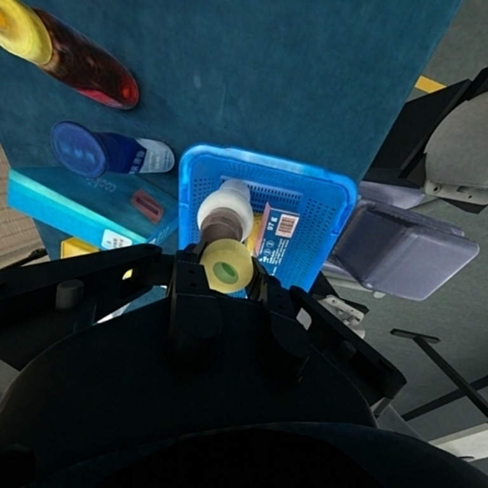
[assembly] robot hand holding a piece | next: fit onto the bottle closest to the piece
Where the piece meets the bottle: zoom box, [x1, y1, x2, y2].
[180, 190, 280, 290]
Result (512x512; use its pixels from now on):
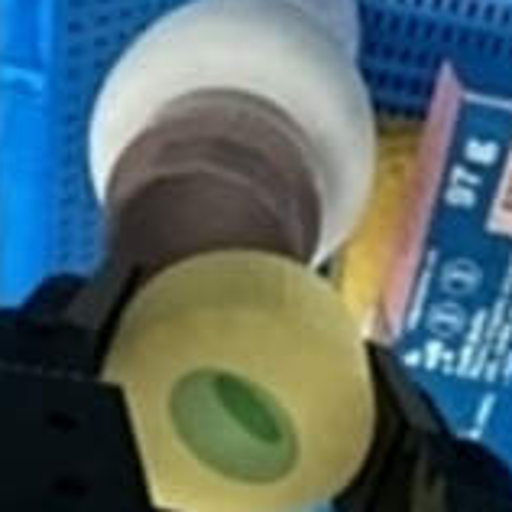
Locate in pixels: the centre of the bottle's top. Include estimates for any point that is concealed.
[200, 256]
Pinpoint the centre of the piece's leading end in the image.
[242, 359]
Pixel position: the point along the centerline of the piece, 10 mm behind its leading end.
[238, 395]
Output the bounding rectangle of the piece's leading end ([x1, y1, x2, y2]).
[117, 247, 363, 456]
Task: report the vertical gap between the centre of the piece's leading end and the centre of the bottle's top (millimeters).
15.4 mm
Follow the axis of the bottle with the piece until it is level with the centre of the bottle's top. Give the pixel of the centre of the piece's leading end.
[251, 311]
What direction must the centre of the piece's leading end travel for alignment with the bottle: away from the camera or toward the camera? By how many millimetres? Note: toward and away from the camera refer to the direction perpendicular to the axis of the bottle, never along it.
toward, 8.1 mm
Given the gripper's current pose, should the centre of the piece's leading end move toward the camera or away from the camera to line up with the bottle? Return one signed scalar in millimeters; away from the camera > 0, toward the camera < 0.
-8.1
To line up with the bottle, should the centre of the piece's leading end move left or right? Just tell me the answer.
left
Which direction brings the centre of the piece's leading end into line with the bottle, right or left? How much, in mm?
left, 11.1 mm
